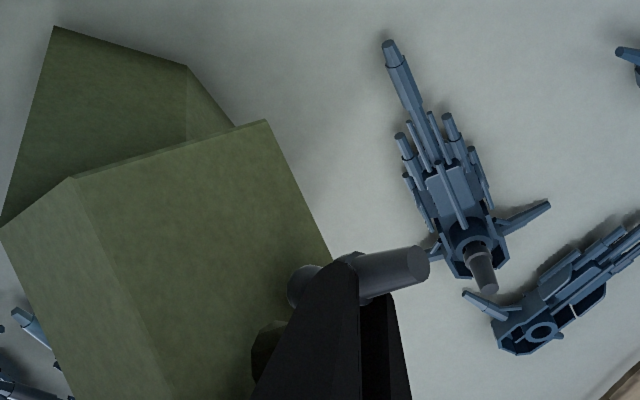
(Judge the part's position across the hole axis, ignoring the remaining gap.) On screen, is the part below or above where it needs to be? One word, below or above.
above

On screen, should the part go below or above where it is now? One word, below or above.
below

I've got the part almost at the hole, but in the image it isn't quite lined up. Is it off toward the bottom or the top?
top

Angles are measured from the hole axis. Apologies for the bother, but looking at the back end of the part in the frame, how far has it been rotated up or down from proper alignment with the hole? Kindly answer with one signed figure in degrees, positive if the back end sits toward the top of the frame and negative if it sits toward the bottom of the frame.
-5°

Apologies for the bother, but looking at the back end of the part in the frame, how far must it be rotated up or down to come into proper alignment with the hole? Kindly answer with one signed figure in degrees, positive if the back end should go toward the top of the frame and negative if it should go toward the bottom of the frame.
+5°

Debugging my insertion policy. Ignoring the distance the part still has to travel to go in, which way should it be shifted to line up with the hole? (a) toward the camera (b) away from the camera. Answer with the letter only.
a

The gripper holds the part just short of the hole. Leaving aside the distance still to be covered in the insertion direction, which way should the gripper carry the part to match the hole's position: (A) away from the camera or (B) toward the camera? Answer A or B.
B

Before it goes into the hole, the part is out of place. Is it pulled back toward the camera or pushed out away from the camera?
Pushed out
